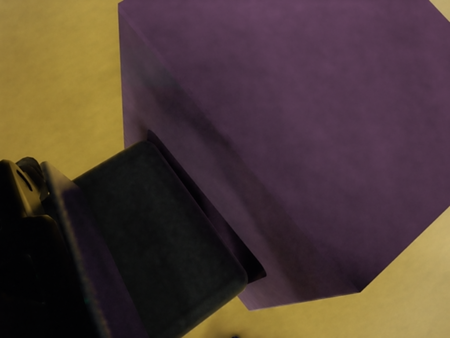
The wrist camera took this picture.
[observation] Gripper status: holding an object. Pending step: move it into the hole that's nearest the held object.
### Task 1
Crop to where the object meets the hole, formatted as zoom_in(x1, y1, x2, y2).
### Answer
zoom_in(70, 68, 340, 338)
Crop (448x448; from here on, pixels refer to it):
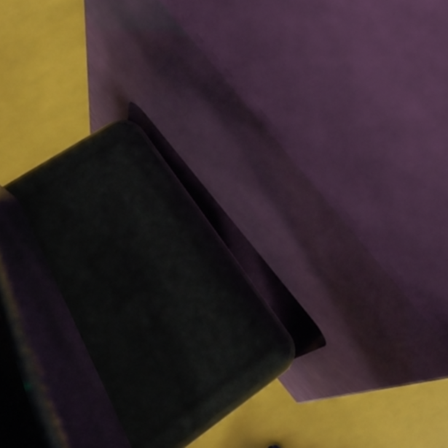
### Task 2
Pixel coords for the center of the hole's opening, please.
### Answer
[215, 238]
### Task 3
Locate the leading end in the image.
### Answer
[209, 246]
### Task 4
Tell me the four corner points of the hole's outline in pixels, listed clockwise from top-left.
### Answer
[129, 94], [332, 343], [289, 361], [124, 156]
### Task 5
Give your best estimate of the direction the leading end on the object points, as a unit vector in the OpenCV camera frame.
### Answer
[0.80, -0.53, 0.29]
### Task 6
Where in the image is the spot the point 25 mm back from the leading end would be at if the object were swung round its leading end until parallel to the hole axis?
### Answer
[95, 335]
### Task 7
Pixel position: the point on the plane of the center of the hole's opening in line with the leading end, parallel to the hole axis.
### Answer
[216, 240]
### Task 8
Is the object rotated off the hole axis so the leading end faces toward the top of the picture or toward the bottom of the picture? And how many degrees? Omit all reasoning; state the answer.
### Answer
down, 4°
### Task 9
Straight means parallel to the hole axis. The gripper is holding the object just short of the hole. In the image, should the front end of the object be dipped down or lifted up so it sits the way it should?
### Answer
up
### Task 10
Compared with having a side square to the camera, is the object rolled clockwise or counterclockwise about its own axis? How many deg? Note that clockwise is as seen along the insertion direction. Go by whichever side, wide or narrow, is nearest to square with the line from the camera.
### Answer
counterclockwise, 7°
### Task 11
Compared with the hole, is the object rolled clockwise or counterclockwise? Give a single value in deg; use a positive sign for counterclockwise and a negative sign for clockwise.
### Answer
+1
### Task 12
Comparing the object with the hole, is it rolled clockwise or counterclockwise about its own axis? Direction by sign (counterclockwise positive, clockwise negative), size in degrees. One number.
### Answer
+1
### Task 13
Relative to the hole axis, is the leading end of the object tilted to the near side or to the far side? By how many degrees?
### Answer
near side, 1°
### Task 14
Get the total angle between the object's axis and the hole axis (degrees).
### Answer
4°
